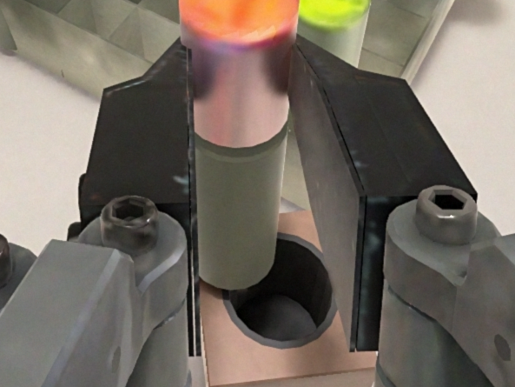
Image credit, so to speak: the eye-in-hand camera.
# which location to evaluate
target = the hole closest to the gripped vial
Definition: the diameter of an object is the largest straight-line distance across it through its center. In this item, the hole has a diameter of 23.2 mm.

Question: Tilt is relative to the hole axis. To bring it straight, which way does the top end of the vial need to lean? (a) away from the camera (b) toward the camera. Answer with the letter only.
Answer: b

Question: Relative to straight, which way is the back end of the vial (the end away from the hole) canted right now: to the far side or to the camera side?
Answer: Far side

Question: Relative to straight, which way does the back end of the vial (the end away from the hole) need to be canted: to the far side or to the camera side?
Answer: Camera side

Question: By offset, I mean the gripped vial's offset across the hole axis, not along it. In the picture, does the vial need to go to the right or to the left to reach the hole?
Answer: It needs to go to the right.

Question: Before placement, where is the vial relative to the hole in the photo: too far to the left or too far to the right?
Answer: It's too far to the left.

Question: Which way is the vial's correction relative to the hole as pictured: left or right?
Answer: Right

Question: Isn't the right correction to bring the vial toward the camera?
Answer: Yes
